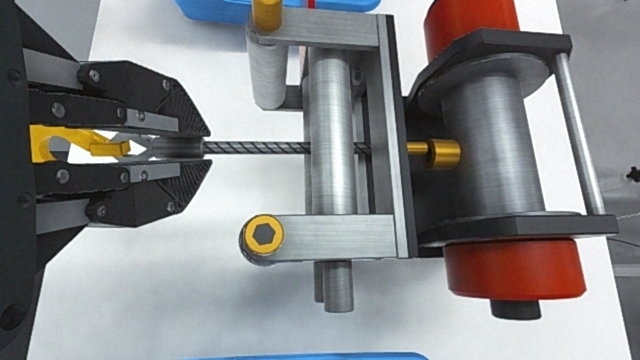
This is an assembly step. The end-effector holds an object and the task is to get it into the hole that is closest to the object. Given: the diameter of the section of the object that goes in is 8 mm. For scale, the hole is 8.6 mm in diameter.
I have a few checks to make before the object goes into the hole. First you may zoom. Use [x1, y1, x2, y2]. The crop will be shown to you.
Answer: [360, 110, 460, 210]
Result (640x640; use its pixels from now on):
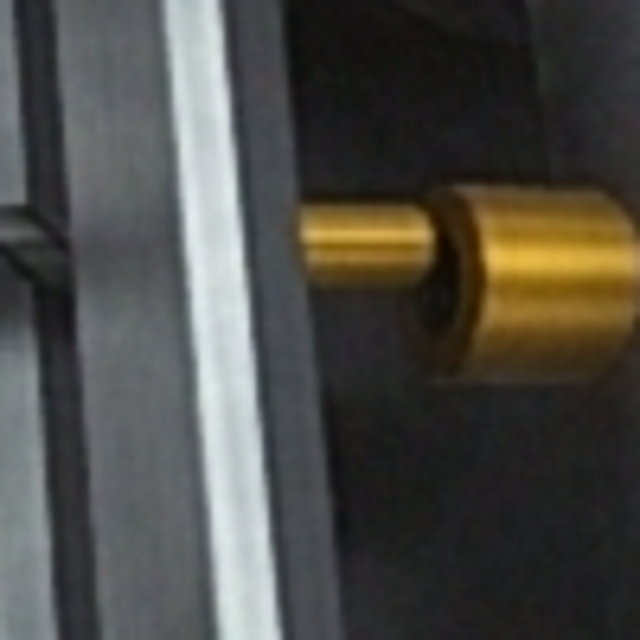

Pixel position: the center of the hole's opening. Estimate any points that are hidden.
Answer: (438, 284)

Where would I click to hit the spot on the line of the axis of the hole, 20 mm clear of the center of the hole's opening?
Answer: (253, 280)

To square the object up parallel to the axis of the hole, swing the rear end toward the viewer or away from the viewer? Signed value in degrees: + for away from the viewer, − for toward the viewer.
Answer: +1

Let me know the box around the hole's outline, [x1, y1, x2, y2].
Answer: [418, 239, 459, 329]

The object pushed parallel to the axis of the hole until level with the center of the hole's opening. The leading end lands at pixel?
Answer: (439, 246)

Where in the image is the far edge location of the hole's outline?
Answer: (418, 283)

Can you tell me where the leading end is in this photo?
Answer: (419, 245)

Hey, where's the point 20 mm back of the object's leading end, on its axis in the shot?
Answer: (234, 245)

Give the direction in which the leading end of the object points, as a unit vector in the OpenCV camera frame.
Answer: [0.99, -0.01, 0.15]

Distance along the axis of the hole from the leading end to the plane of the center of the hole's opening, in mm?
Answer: 2.3 mm
